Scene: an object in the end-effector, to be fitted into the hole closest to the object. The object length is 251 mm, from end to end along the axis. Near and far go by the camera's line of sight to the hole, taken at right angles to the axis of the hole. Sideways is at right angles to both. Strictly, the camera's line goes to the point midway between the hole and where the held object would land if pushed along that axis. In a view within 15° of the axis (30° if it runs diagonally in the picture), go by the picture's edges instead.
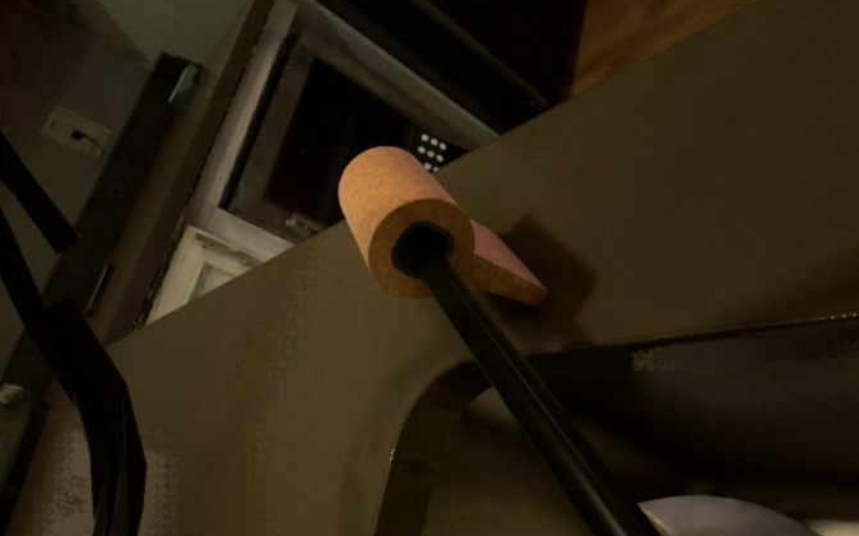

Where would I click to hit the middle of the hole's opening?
[423, 251]

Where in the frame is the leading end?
[433, 267]

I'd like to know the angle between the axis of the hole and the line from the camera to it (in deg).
31 degrees

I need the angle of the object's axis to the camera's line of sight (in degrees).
35 degrees

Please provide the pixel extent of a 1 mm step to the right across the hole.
3.9

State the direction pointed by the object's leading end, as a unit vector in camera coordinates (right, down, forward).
[-0.36, -0.51, 0.78]

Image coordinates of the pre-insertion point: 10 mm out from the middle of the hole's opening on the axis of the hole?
[434, 269]

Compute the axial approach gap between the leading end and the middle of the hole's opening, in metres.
0.0034 m

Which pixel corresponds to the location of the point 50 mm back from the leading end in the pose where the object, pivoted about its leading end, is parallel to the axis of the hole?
[513, 390]

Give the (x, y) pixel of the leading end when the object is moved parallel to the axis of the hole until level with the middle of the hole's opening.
[429, 261]

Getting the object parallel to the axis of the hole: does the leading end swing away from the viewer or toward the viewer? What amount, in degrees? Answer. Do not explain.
away, 2 degrees

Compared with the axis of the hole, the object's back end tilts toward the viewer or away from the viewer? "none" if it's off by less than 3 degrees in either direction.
none

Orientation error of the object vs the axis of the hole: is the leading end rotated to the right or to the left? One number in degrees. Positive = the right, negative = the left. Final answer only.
-2

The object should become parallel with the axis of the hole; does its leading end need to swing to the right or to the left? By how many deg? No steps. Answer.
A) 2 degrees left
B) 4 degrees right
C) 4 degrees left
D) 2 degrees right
D

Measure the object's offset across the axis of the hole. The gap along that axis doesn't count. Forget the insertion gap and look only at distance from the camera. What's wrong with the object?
Too far from the camera.

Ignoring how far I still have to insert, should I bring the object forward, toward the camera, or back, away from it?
I should bring it forward.

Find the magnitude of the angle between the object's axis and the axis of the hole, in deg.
3 degrees
